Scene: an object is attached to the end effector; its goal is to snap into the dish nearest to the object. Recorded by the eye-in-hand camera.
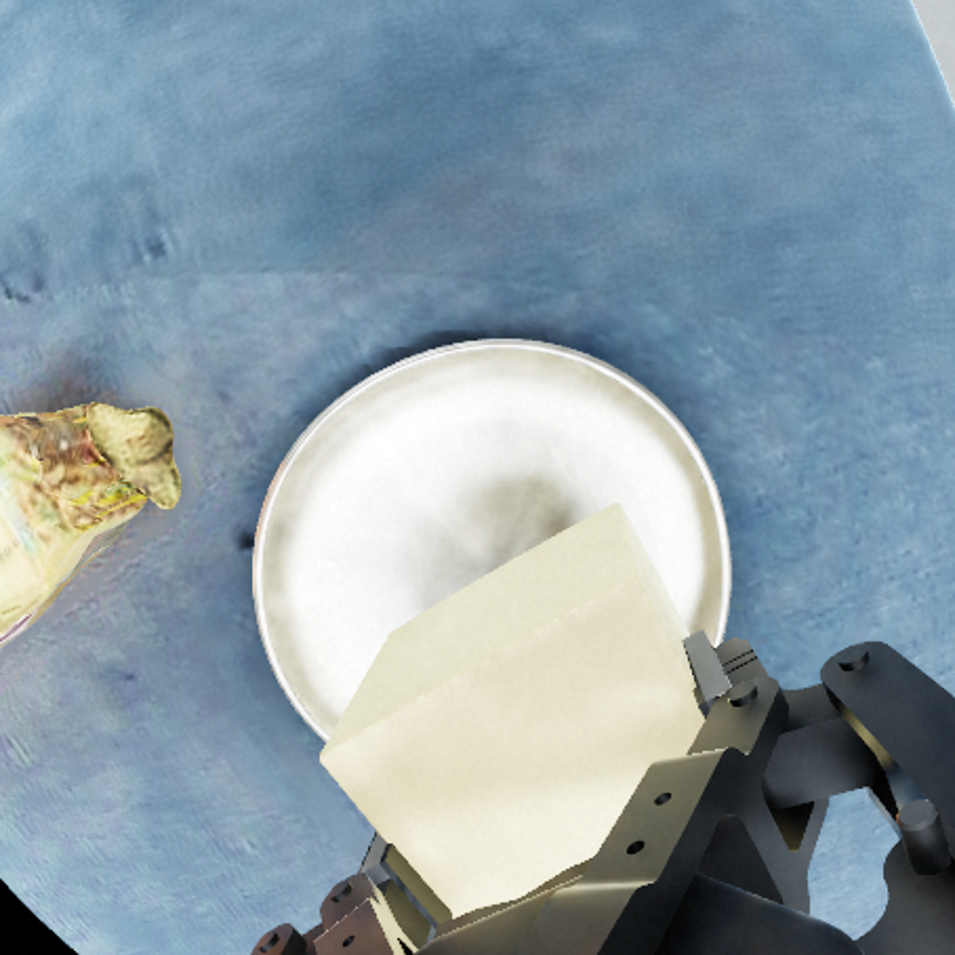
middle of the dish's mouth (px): (495, 595)
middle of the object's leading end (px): (565, 672)
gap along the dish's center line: 5.9 mm
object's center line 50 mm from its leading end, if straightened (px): (584, 768)
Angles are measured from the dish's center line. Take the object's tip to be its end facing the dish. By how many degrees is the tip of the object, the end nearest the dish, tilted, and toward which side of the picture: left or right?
5° to the right
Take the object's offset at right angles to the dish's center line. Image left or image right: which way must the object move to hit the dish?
Image left
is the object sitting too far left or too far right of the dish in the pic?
too far right
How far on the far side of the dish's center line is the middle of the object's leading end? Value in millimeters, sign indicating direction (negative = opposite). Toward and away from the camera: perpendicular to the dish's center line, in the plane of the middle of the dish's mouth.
22.4
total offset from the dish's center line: 27.9 mm
